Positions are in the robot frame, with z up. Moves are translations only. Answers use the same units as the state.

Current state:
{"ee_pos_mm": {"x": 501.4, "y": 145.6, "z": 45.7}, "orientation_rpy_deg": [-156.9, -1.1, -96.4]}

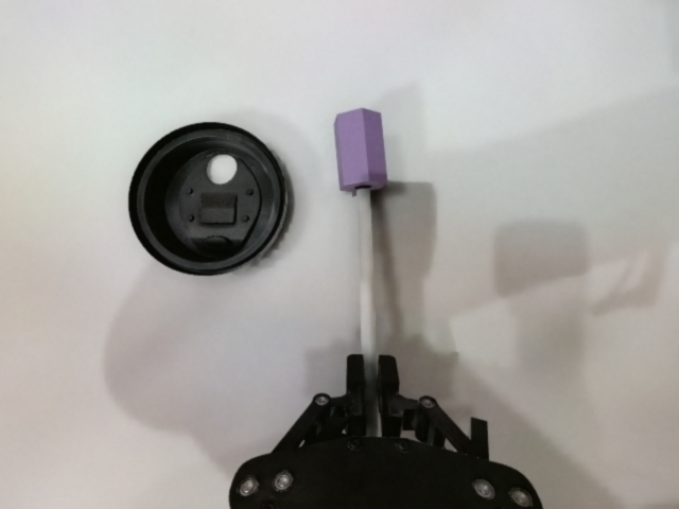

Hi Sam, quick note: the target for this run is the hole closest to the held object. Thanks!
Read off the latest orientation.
[-156.9, -1.1, -96.4]

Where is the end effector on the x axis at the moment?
501.4 mm
